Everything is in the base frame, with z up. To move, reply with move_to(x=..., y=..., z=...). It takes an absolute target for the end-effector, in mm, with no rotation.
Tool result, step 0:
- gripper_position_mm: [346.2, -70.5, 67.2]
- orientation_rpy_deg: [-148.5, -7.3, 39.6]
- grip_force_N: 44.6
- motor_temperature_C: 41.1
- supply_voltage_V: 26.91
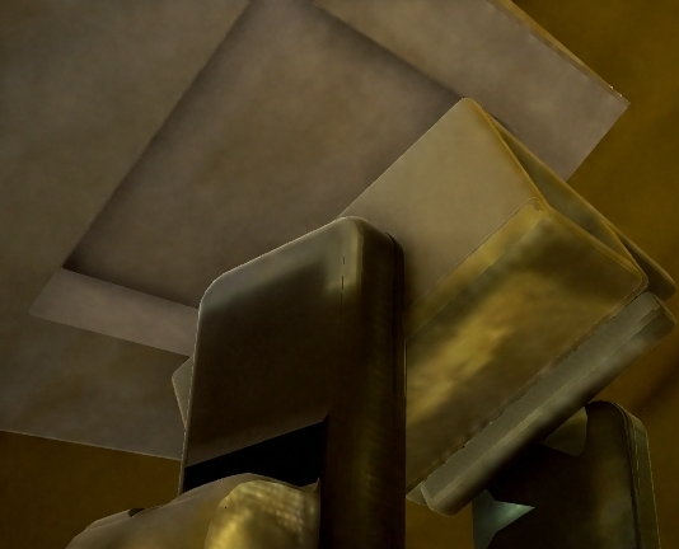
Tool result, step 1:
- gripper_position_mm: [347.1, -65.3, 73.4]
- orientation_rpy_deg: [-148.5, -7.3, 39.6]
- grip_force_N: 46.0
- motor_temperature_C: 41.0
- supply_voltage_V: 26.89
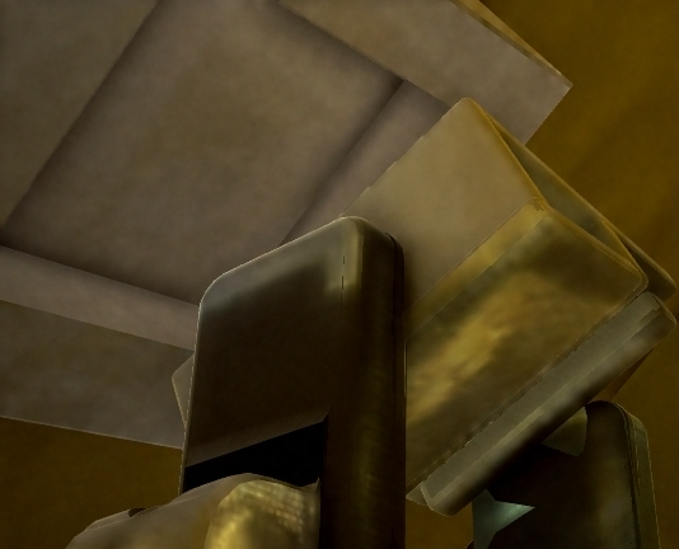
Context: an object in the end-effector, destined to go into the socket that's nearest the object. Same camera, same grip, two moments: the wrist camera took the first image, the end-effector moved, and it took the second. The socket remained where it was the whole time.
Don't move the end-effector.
move_to(x=347.1, y=-65.3, z=73.4)
